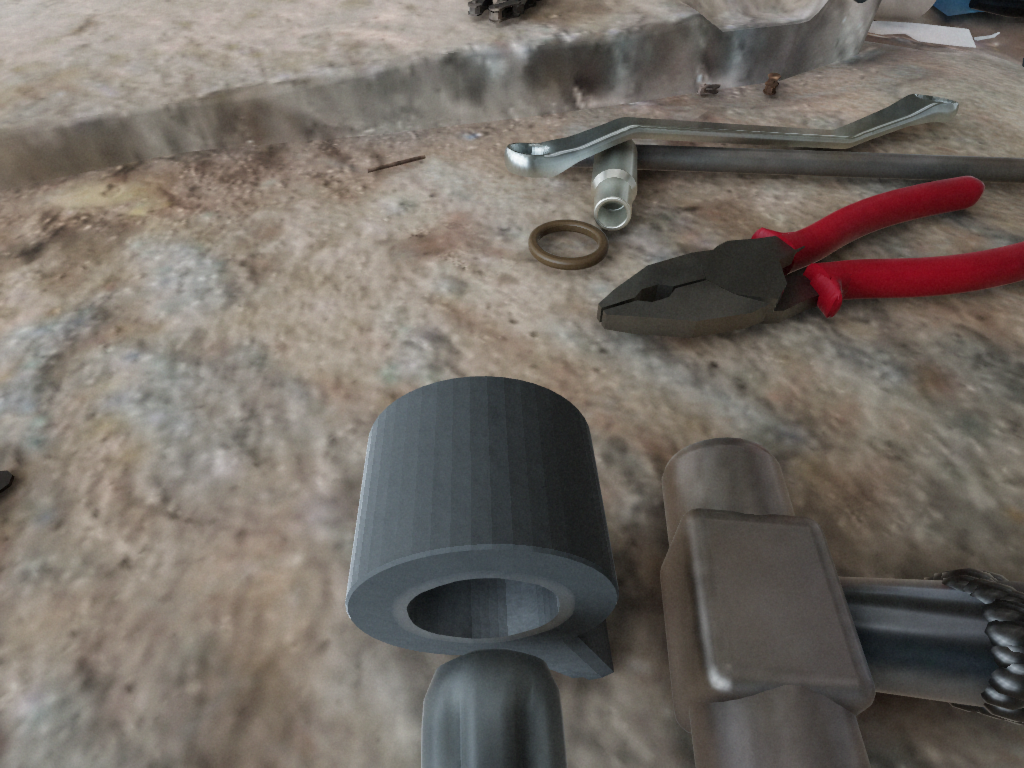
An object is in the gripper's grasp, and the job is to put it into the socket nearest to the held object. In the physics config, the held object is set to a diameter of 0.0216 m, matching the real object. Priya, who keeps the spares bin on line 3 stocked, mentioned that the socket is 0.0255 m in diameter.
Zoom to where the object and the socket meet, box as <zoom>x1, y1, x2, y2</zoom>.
<zoom>340, 458, 650, 768</zoom>
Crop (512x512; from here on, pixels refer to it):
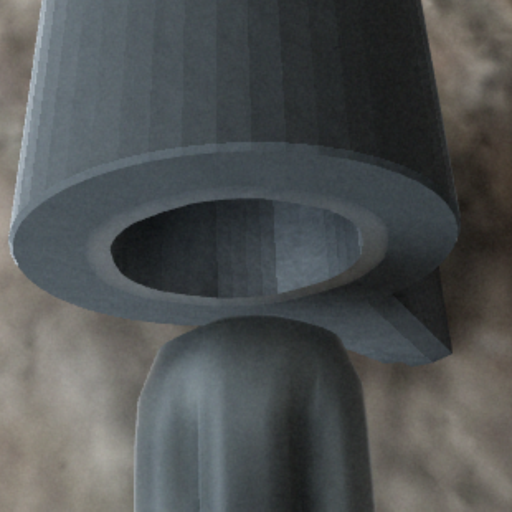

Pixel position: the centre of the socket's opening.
(238, 253)

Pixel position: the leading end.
(248, 331)

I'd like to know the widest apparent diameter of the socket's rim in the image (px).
253

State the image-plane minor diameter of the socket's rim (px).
99

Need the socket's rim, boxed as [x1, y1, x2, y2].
[109, 198, 362, 298]

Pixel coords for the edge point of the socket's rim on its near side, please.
(236, 198)

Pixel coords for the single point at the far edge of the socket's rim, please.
(239, 297)

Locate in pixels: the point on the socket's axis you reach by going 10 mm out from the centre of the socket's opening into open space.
(240, 360)

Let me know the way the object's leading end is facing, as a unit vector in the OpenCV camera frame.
[-0.07, -0.72, 0.69]

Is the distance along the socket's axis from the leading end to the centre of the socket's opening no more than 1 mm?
no

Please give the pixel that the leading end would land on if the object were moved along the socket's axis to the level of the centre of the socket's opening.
(246, 262)

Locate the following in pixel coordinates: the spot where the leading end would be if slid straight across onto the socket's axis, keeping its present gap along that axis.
(239, 323)

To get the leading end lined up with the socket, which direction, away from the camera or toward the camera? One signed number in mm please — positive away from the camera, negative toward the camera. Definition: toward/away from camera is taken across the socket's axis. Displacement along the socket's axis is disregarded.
-2.5

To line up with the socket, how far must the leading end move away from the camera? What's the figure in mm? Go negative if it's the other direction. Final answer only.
-2.5

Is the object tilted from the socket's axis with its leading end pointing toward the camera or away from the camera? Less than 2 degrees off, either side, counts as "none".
none

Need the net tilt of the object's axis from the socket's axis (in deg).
1.6
